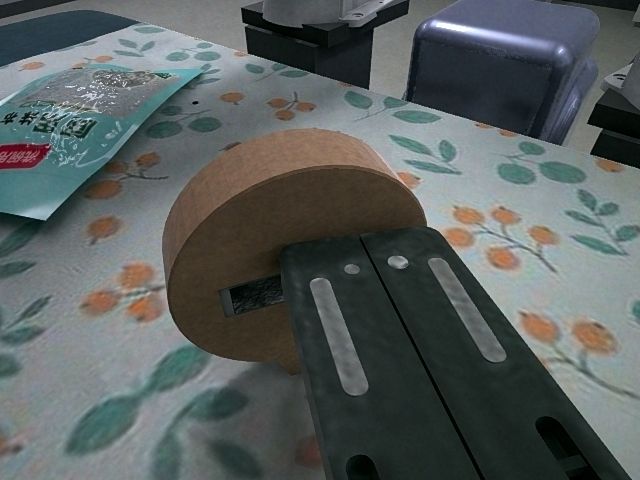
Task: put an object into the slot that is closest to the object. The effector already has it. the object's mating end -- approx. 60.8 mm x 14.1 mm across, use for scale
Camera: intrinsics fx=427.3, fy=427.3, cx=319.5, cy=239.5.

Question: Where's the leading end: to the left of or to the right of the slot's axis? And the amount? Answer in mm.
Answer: right, 23 mm

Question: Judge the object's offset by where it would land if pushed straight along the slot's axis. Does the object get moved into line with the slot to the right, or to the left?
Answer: left
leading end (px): (356, 248)

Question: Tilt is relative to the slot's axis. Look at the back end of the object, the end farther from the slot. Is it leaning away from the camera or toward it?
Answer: Toward it
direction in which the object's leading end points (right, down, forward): [-0.22, -0.59, 0.78]
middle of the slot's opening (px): (308, 281)
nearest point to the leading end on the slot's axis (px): (311, 289)

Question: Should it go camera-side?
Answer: No.
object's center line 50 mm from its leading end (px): (407, 352)
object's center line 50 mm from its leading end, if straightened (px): (421, 357)

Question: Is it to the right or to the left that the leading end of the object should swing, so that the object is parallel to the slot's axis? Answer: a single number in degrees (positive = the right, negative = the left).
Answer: -4

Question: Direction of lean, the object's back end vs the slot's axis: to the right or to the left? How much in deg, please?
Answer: left, 4°

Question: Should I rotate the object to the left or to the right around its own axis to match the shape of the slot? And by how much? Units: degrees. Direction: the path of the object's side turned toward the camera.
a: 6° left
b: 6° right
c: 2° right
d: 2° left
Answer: d

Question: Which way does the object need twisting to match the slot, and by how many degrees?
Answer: Counterclockwise, 2°
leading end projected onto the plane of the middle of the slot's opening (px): (352, 240)
